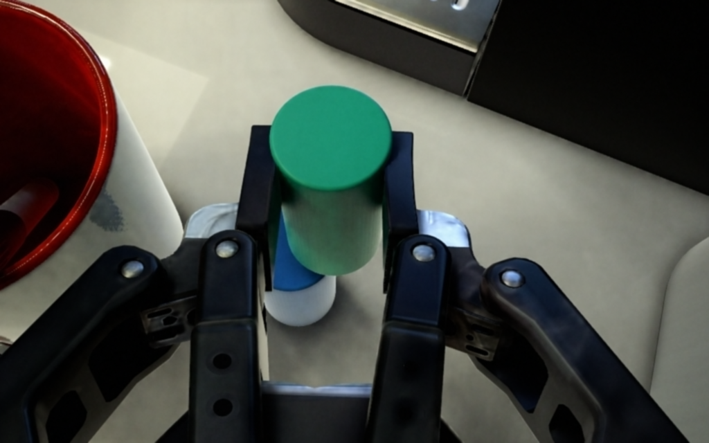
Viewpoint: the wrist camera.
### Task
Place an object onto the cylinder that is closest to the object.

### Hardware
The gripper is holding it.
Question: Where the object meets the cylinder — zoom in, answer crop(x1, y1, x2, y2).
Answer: crop(180, 80, 480, 380)
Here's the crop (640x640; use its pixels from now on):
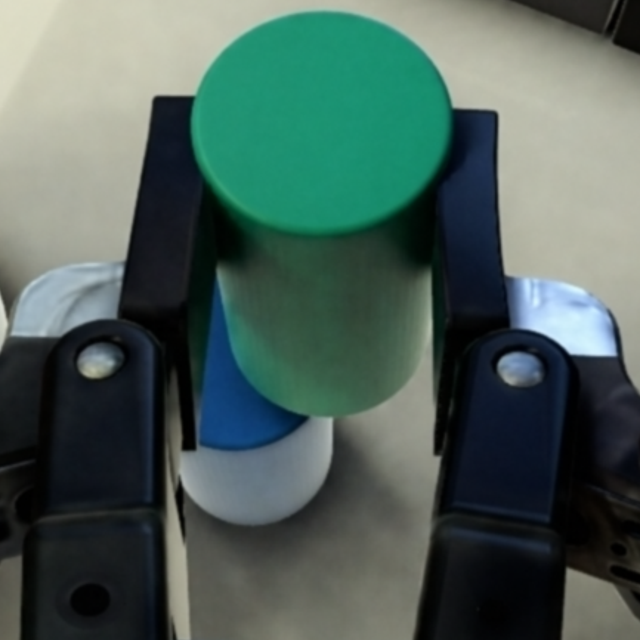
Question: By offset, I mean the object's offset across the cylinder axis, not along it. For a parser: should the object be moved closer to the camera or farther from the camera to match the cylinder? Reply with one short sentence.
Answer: It should be moved closer to the camera.
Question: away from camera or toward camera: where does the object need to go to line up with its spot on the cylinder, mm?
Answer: toward camera, 0.8 mm
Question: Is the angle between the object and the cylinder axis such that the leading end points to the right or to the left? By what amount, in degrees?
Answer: 0.0 degrees
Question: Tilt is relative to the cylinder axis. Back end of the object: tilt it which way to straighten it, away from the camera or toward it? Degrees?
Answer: Toward the camera, 4.9°
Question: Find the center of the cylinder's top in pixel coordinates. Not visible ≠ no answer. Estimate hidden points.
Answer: (235, 353)
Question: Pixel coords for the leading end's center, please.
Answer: (329, 325)
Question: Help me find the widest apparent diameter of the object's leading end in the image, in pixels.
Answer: 200
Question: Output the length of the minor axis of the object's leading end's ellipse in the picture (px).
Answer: 182
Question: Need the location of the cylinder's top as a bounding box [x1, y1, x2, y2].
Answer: [137, 261, 333, 450]
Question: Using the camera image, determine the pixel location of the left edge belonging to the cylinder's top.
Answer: (135, 364)
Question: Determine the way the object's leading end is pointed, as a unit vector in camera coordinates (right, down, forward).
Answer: [-0.01, 0.41, 0.91]
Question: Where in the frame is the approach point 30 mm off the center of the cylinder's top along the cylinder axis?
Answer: (220, 286)
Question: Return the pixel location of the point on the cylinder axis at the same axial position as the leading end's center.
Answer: (232, 341)
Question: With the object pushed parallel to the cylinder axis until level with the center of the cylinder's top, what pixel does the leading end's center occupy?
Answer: (329, 337)
